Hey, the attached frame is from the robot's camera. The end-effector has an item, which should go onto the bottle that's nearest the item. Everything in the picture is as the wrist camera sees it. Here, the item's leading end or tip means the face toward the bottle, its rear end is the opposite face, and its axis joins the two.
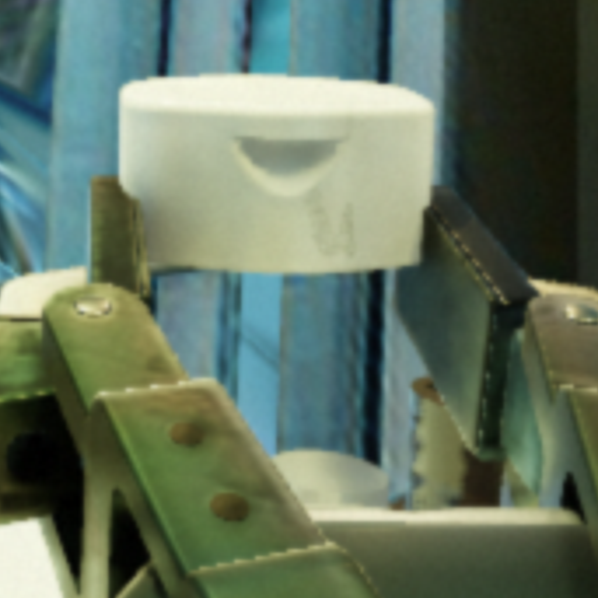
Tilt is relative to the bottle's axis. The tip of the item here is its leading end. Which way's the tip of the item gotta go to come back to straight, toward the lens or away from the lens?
Toward
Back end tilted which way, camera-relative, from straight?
Toward the camera.
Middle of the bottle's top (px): (326, 469)
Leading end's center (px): (269, 241)
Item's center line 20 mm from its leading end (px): (273, 111)
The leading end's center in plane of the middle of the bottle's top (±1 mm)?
No
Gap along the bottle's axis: 0.0324 m
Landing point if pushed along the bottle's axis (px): (264, 464)
